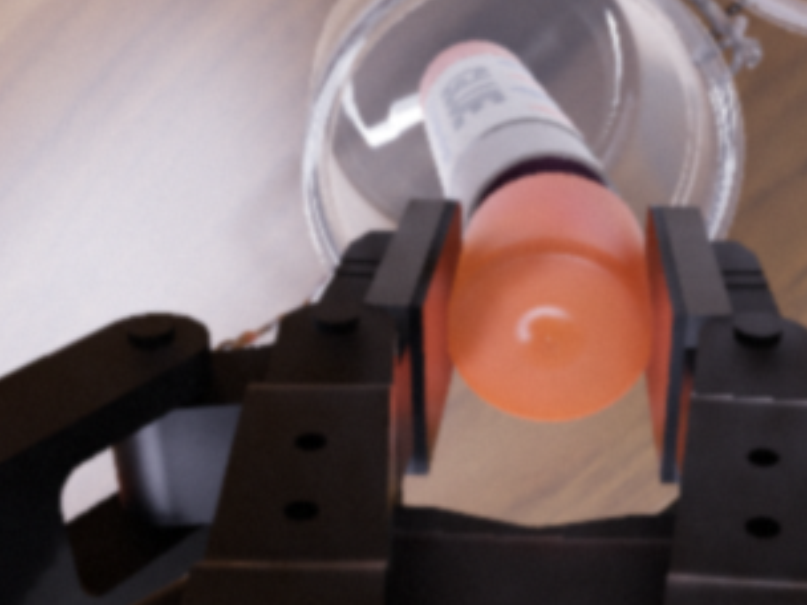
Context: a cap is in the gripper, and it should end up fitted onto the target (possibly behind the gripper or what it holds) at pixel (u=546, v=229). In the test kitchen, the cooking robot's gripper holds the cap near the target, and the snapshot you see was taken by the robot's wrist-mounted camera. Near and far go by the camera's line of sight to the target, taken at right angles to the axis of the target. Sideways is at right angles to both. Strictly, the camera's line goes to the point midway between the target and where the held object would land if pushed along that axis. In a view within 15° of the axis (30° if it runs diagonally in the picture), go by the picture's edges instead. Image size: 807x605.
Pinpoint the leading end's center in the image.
[553, 259]
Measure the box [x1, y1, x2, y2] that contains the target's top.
[465, 150, 626, 304]
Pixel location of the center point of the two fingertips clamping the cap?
[552, 286]
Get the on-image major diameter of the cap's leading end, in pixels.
184 px
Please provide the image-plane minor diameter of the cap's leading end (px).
166 px
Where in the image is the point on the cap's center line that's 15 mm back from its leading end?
[551, 304]
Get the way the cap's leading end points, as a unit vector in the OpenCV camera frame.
[0.02, -0.23, 0.97]
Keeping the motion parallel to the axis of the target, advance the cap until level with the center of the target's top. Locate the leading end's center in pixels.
[545, 242]
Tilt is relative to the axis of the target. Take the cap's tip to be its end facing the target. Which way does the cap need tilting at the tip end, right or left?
Left
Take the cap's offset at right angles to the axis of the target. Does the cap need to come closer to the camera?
Yes.
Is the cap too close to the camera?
No.
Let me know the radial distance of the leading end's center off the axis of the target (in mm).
2 mm
